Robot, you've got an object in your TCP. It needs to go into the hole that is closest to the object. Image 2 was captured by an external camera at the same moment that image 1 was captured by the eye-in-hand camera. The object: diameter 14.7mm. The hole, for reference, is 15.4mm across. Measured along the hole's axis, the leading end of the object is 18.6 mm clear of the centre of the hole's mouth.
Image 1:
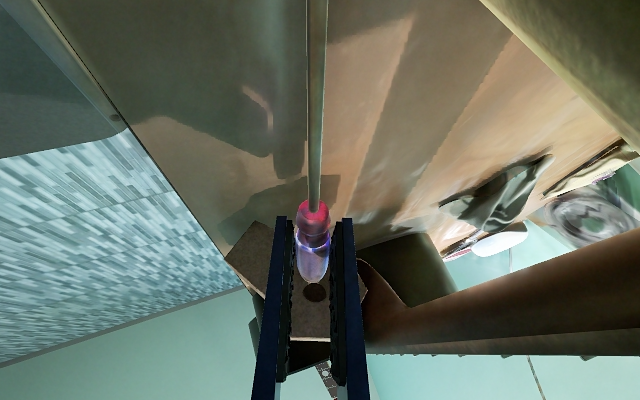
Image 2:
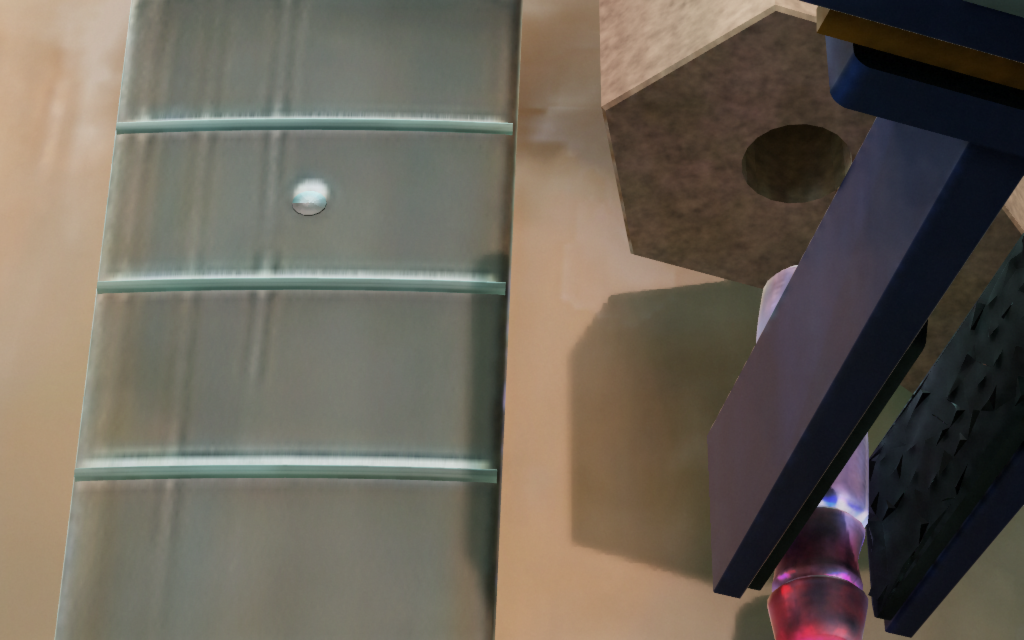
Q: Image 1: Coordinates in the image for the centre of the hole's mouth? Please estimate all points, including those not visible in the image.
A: (315, 287)
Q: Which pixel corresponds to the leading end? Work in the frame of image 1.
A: (312, 271)
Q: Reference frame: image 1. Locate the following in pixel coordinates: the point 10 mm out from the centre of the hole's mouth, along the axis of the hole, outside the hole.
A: (316, 284)
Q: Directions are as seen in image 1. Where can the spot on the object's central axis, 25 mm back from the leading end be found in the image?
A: (312, 249)
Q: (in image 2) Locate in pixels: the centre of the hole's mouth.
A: (796, 164)
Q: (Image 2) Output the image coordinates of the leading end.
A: (807, 284)
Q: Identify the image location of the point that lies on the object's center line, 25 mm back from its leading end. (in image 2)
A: (812, 438)
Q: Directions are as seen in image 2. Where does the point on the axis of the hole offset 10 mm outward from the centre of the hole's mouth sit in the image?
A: (800, 214)
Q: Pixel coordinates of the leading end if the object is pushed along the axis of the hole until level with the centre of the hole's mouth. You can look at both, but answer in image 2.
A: (799, 189)
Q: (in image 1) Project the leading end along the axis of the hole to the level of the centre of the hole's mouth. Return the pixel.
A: (311, 279)
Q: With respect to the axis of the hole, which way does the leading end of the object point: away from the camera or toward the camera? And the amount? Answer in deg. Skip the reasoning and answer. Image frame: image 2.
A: 8° toward
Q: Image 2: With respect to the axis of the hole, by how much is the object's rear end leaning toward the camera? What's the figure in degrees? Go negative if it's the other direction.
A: -8
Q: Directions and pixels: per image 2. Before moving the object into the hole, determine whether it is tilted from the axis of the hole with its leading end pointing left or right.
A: Right
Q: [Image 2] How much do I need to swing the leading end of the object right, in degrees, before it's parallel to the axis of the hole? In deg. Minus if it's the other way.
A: -2
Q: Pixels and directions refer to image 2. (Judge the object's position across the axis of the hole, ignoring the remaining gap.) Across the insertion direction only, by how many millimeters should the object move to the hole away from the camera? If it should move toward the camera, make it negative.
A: -5 mm
